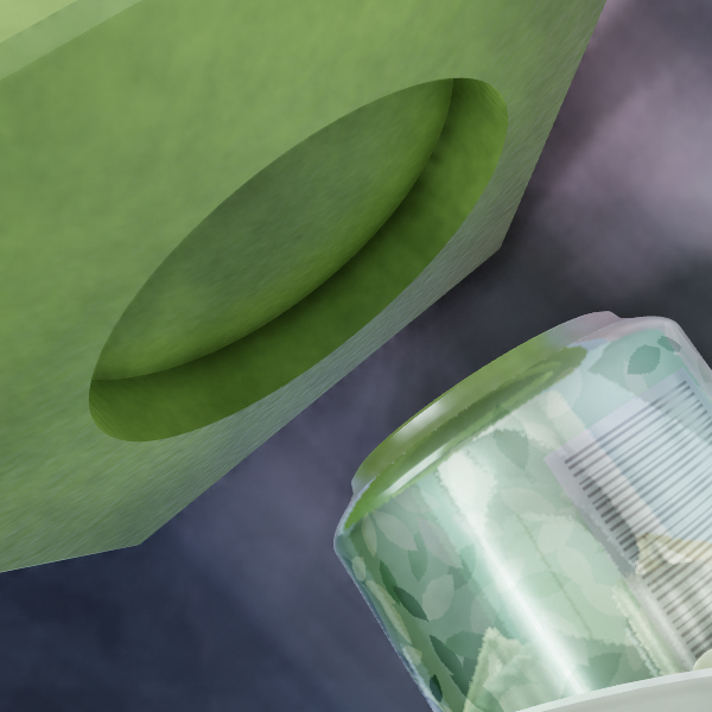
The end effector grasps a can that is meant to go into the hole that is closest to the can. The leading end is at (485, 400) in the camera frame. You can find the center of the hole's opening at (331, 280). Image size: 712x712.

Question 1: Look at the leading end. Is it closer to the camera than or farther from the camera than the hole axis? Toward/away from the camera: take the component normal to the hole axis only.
Farther
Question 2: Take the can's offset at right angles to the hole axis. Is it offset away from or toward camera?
Away
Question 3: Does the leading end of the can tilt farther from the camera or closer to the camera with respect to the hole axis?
Farther
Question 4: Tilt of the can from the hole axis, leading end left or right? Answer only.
Right
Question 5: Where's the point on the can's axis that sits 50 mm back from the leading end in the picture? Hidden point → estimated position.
(656, 659)
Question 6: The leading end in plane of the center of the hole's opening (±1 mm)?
No
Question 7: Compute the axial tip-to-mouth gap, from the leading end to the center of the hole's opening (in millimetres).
26.8 mm
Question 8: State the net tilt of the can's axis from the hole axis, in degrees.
12°
